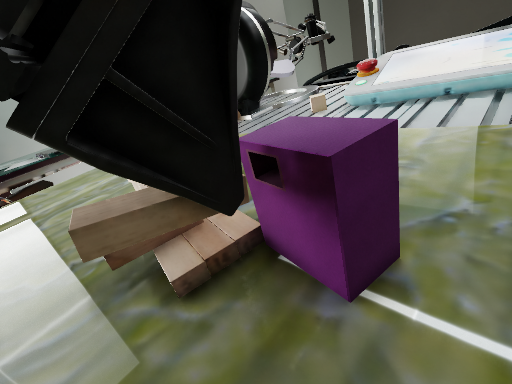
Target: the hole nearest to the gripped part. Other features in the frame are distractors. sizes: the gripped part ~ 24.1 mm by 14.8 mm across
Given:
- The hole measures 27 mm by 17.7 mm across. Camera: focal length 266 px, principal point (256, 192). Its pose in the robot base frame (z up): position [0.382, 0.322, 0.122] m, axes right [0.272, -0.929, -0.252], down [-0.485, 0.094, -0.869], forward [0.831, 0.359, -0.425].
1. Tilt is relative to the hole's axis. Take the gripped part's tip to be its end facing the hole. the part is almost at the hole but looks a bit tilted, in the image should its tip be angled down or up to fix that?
its tip should be angled up.

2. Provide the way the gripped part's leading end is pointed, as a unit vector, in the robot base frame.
[0.72, -0.68, -0.13]

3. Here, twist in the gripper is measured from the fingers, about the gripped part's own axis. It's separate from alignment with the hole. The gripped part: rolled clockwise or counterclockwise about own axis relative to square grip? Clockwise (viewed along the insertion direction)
counterclockwise

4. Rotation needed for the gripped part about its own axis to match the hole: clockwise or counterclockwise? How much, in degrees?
counterclockwise, 1°

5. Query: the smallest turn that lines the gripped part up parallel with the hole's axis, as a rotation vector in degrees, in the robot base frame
[-5, -6, 4]

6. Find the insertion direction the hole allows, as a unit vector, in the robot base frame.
[0.77, -0.64, 0.00]

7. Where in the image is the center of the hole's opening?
(264, 169)

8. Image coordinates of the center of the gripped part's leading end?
(237, 182)

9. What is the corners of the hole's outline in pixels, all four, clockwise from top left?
(247, 151), (276, 157), (283, 188), (255, 178)

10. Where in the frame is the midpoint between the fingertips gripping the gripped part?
(226, 194)

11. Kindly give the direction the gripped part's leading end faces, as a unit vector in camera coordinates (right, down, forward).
[0.86, -0.30, 0.41]

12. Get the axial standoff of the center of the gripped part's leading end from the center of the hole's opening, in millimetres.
18.2 mm

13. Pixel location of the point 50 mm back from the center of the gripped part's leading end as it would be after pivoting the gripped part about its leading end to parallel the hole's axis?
(145, 229)

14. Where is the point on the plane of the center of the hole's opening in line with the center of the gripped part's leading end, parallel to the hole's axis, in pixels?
(264, 169)
